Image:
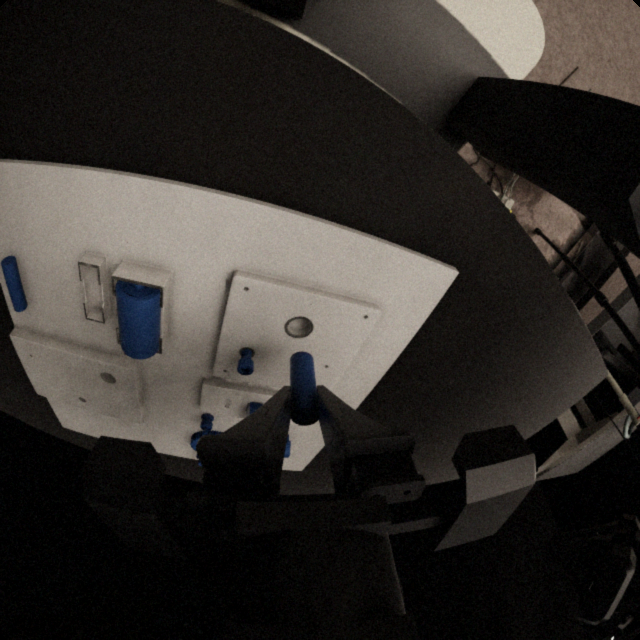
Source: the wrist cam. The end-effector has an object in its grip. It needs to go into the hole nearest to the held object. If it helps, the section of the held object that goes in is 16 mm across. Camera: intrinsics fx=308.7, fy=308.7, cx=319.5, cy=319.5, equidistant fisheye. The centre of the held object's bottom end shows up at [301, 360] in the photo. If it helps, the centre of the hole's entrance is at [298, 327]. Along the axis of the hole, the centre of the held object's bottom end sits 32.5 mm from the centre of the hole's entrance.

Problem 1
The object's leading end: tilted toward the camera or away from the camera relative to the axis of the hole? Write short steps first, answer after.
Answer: If it were straight, the object would be seen about 49° from end-on
It's seen about 41° from end-on
Its tail end leans 49 - 41 = 8° toward the camera, so its leading end points away from the camera
Final answer: away
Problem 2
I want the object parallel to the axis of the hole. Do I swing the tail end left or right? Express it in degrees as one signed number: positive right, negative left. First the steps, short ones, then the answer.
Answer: Leading end at [301, 360]
30 mm back along its center line: [303, 392]
If it were straight, that would be at [304, 396]
The difference has a component of 1.0 px left
At about 1.66 px/mm, that's 1.0 / 1.66 = 0.6 mm
Its tail end leans asin(0.6 / 30) = 1° that way, so its leading end points right
Final answer: 1
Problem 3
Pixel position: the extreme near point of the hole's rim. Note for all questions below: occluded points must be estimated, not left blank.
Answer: [298, 319]
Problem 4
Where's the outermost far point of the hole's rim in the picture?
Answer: [299, 335]
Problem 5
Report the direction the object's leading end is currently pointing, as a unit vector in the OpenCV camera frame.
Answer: [-0.08, -0.55, 0.83]
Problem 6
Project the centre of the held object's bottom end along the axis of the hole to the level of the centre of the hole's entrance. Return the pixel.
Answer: [299, 327]
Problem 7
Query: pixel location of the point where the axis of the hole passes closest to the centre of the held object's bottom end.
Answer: [301, 360]
